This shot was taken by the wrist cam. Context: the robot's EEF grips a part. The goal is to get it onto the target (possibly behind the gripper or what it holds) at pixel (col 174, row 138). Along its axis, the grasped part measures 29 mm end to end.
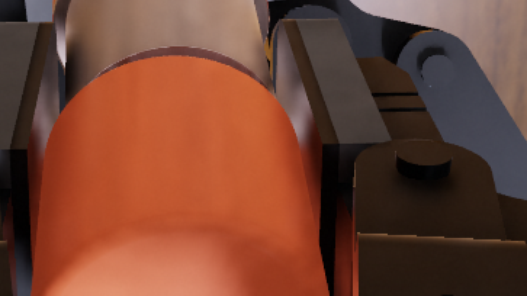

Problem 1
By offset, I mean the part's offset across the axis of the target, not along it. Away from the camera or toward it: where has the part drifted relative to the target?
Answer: Toward it

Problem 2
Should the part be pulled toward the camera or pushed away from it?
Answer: pushed

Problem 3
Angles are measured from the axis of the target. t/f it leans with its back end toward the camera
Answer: true

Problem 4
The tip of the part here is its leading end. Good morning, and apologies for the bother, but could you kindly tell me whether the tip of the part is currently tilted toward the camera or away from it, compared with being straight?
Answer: Away
